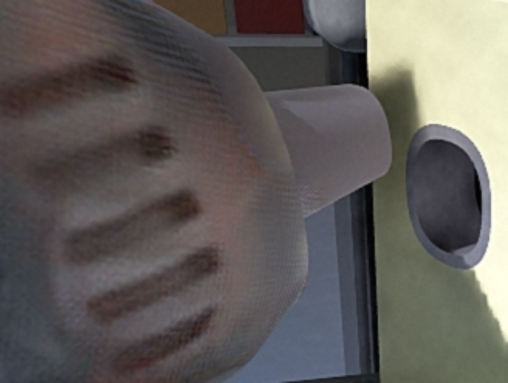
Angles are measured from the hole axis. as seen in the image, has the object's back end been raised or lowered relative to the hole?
it's been lowered.
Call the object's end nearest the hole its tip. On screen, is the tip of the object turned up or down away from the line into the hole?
up
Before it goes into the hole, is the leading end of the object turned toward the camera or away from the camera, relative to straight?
away
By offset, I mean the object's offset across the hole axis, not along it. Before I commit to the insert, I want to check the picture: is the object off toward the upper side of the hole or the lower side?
It's off toward the upper side in the picture.
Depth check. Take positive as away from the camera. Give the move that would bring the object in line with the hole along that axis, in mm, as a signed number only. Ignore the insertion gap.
-7.1
